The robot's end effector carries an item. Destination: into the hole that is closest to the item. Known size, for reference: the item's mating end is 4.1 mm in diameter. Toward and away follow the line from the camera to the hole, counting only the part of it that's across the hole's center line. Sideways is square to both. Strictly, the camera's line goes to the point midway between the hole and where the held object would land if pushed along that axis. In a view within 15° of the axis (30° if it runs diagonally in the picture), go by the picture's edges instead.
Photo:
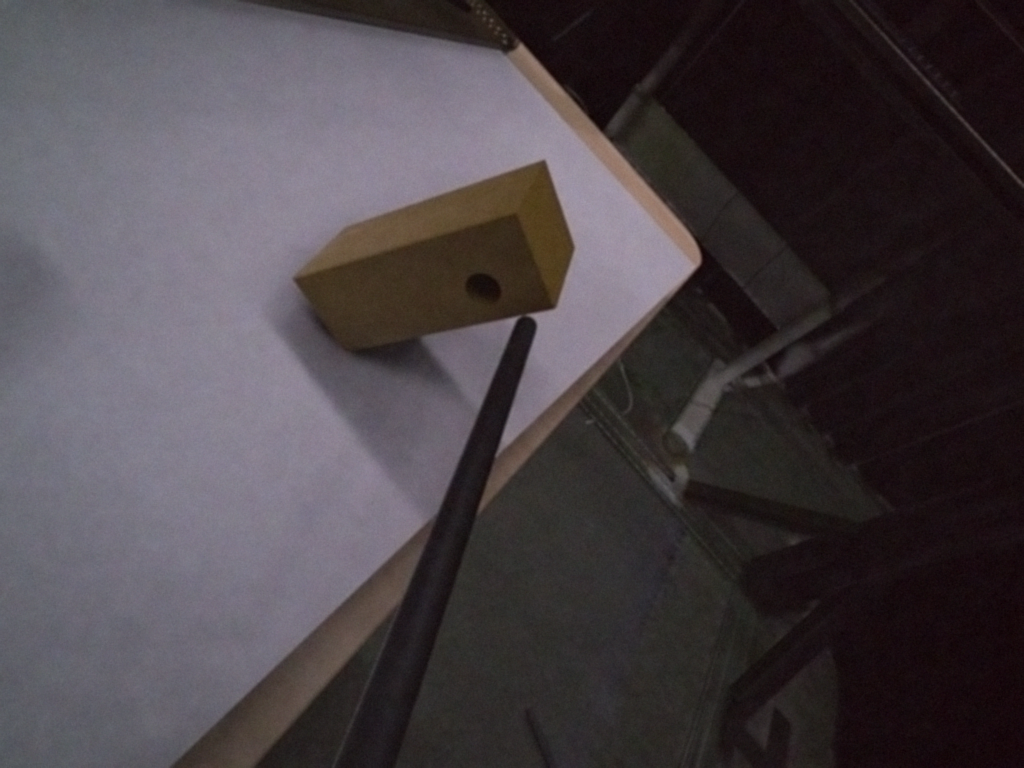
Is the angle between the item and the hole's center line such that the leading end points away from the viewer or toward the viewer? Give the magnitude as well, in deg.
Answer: 1 degree away
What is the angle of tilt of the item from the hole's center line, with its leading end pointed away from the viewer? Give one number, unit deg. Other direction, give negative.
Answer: 1
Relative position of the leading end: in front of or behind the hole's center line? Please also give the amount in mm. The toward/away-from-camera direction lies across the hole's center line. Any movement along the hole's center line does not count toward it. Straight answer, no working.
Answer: 1.3 mm behind
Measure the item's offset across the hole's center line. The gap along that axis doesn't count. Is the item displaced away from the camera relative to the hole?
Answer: Yes
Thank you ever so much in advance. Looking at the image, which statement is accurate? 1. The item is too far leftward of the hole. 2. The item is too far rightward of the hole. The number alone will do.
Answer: 2
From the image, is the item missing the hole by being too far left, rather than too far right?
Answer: No
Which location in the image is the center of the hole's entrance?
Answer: [483, 289]
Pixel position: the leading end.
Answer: [527, 322]
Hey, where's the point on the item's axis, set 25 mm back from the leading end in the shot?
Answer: [490, 423]
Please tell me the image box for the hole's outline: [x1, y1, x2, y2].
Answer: [465, 273, 501, 305]
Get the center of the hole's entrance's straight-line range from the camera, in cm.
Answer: 9.1 cm
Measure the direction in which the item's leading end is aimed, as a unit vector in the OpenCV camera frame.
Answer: [0.23, -0.65, 0.72]
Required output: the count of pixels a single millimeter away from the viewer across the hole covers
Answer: 4.7
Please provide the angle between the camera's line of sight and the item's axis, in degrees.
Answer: 37
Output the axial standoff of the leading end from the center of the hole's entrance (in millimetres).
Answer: 1.6
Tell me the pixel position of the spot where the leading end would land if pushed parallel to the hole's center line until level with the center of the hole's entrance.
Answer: [529, 317]
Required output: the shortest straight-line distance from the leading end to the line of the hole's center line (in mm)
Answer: 9.5
